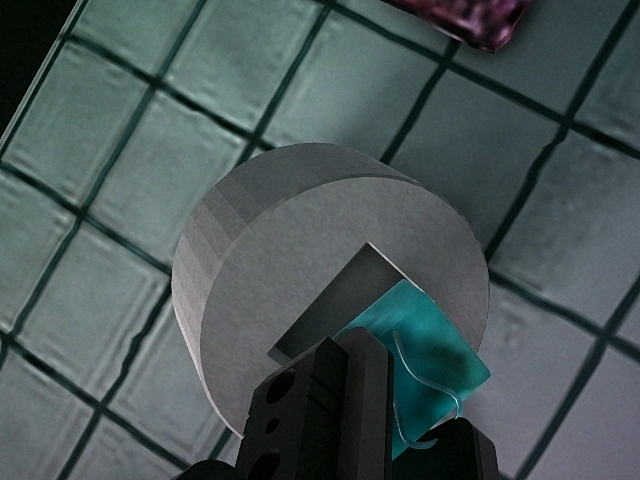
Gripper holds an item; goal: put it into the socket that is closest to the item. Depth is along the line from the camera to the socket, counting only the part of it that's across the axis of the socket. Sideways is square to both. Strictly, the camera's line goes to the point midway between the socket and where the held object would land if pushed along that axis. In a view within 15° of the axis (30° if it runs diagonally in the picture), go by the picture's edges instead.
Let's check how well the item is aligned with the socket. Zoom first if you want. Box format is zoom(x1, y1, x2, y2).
zoom(190, 180, 490, 480)
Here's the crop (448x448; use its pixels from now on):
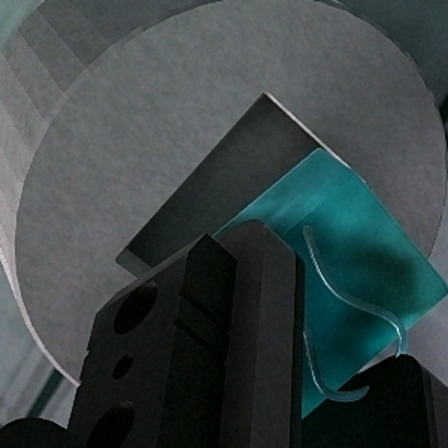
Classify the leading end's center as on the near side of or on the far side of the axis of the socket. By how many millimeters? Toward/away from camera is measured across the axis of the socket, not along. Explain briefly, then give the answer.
Leading end at (278, 261), socket at (244, 220)
Gap along the axis ≈ 9.5 mm
Pushed straight in, it lands at (251, 231)
Its miss has a component of 12.6 px to the far side
Scale that way ≈ 5.75 px/mm
Offset = 12.6 / 5.75 = 2.2 mm
=> 2.2 mm to the far side
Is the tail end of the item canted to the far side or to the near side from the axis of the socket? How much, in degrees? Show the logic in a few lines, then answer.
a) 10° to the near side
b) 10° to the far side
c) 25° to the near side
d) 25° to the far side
If it were straight, the item would be seen about 37° from end-on
It's seen about 27° from end-on
Its tail end leans 37 - 27 = 10° to the near side, so its leading end points to the far side
=> a
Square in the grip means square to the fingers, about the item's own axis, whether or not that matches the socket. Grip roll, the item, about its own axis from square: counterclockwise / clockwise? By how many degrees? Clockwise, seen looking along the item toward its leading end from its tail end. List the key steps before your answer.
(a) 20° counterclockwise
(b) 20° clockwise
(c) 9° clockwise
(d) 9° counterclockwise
Across its leading end, its midline runs from (199, 327) to (355, 195)
Square in the fingers, that would run from (209, 336) to (346, 185)
So it's rolled about 9° clockwise
=> c
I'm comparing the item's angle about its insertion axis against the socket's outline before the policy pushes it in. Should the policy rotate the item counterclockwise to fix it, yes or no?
Yes.
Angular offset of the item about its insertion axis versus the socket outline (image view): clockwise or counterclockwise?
clockwise
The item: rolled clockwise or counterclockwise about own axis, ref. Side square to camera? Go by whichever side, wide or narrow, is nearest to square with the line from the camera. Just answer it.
clockwise
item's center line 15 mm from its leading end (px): (314, 302)
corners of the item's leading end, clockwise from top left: (156, 277), (316, 143), (394, 245), (241, 375)
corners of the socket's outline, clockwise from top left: (265, 89), (367, 183), (225, 342), (113, 260)
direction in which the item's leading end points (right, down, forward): [-0.23, -0.19, 0.95]
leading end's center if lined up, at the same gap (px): (270, 250)
